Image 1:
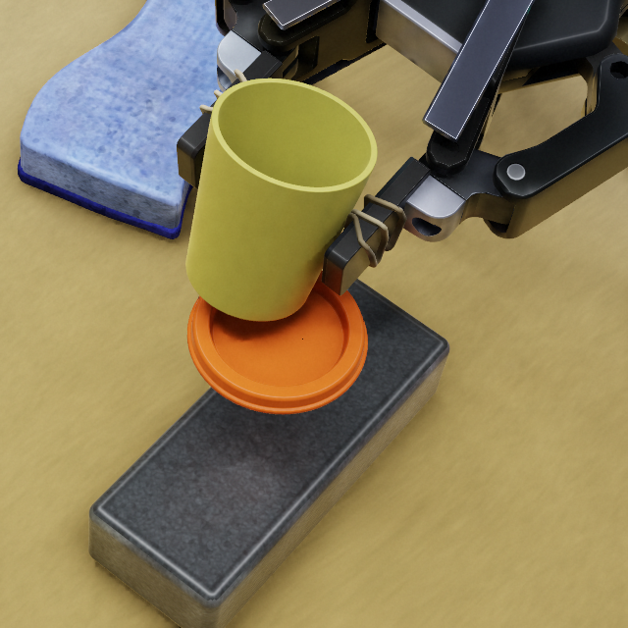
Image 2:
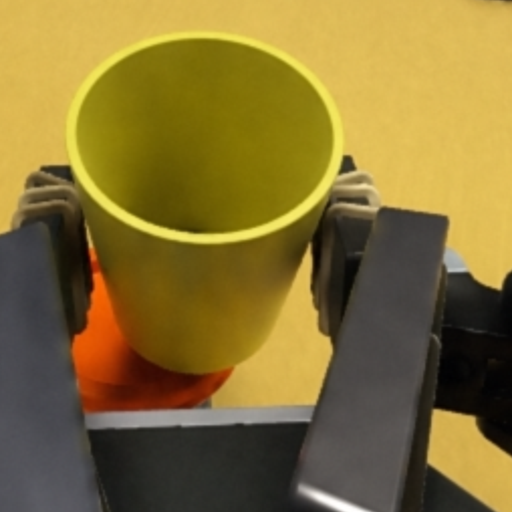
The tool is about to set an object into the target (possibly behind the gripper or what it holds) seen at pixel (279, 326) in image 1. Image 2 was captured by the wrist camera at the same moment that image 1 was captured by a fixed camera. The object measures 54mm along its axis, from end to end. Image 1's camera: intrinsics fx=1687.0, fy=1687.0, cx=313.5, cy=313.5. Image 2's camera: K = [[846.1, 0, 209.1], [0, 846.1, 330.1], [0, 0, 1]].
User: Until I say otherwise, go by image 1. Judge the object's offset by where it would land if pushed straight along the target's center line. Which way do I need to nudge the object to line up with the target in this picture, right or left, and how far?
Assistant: Right, 11 mm

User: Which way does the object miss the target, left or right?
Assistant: left

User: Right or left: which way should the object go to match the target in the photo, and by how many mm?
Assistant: Right, 11 mm

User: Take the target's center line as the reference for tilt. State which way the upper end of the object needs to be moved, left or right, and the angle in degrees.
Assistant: Left, 8 degrees

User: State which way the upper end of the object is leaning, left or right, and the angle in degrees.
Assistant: Right, 8 degrees

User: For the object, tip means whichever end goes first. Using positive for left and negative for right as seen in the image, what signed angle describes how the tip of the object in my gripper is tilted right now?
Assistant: 8°

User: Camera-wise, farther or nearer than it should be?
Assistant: Farther

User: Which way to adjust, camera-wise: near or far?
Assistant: Near.

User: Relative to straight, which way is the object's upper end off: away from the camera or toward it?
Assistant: Its upper end is off away from the camera.

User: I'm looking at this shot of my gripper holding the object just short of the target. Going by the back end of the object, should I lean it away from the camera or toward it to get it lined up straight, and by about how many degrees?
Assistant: Toward the camera, 11°
